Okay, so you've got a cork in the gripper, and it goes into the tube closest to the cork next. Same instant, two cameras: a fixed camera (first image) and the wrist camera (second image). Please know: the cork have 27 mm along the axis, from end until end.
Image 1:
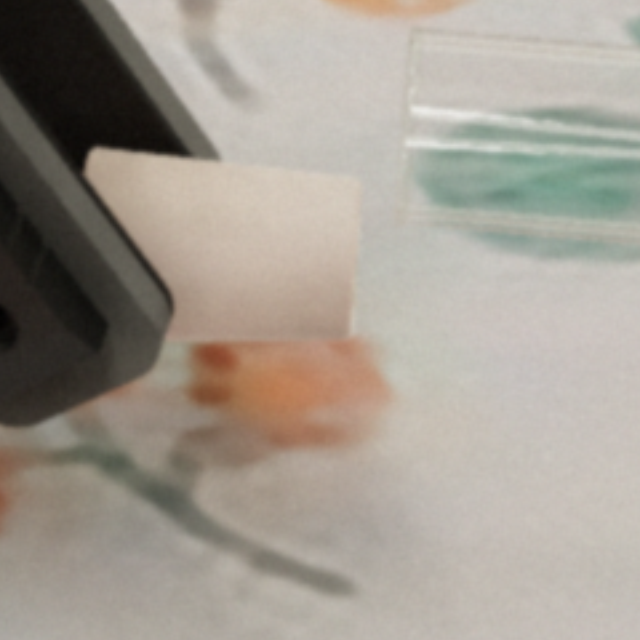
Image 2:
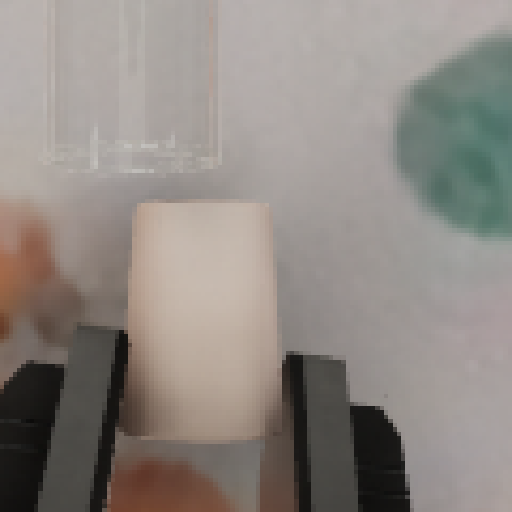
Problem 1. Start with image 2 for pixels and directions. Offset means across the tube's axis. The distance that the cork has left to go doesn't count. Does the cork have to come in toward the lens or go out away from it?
in
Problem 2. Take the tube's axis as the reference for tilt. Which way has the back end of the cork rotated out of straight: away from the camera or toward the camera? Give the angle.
Away from the camera, 2°
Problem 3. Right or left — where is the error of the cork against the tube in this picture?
Right
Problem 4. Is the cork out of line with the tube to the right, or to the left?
right
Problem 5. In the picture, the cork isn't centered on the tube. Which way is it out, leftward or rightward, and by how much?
Rightward, 8.1 mm
